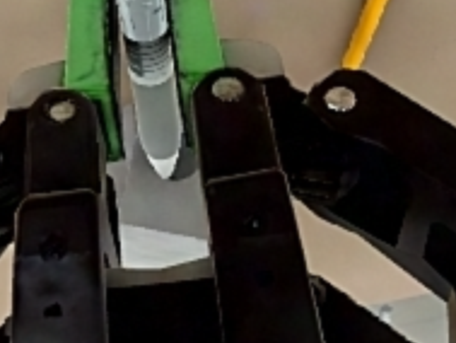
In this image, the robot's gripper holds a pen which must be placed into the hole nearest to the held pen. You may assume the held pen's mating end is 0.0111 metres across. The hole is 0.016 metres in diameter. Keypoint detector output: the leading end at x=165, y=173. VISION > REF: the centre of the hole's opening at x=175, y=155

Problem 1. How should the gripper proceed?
Tilt the pen's back end 13 degrees right and 8 degrees towards the camera, pivoting on its leading end. Shift the pen 7.4 mm away from the camera. Then slide it straight in.
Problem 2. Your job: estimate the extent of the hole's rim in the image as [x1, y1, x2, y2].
[148, 131, 201, 180]
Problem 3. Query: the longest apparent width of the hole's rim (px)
53
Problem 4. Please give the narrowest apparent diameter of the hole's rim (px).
49
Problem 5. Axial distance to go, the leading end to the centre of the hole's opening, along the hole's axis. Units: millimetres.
2.4 mm
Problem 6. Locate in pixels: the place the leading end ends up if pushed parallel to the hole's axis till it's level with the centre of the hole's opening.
x=164, y=176
